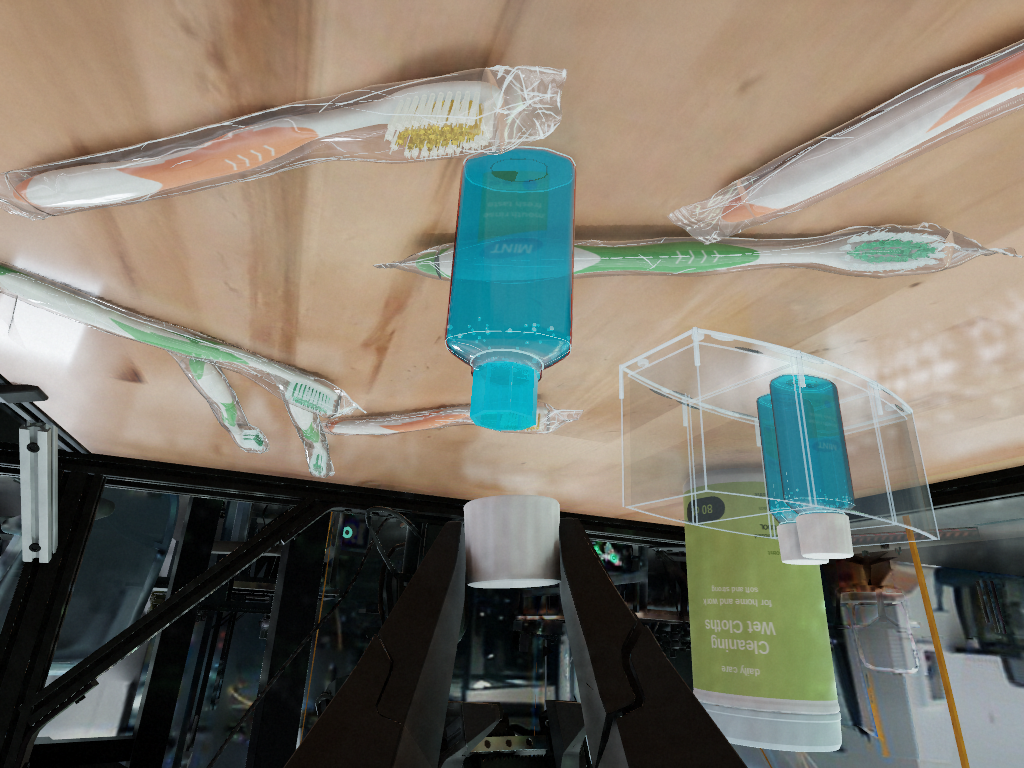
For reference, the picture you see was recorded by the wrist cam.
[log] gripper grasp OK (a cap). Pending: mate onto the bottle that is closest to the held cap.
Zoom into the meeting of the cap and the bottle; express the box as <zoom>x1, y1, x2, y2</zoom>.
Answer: <zoom>340, 370, 650, 680</zoom>
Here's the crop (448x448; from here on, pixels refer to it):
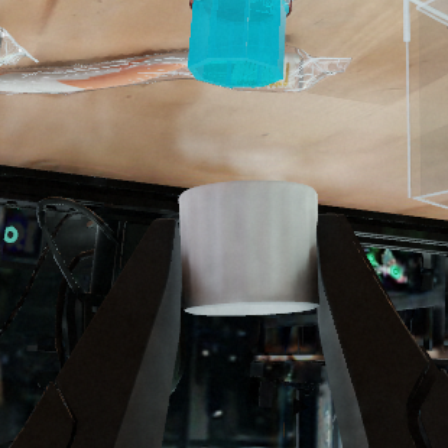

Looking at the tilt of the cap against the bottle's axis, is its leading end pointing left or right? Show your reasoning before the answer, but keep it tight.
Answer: Leading end at (247, 195)
10 mm back along its center line: (250, 256)
If it were straight, that would be at (244, 256)
The difference has a component of 5.5 px right
At about 6.15 px/mm, that's 5.5 / 6.15 = 0.9 mm
Its tail end leans asin(0.9 / 10) = 5° that way, so its leading end points left
Answer: Left

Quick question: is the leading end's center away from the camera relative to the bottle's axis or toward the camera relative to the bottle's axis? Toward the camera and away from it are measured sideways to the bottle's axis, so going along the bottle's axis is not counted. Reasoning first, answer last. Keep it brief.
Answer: Leading end at (247, 195), bottle at (235, 73)
Gap along the axis ≈ 23.7 mm
Pushed straight on, it lands at (255, 61)
Its miss has a component of 13.2 px toward the camera
Scale that way ≈ 1.8 px/mm
Offset = 13.2 / 1.8 = 7.3 mm
Answer: Toward

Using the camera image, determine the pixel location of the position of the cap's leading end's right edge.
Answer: (316, 192)

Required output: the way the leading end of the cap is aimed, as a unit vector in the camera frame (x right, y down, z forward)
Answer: [-0.04, -0.92, 0.39]

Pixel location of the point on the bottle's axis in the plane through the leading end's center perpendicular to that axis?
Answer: (227, 201)
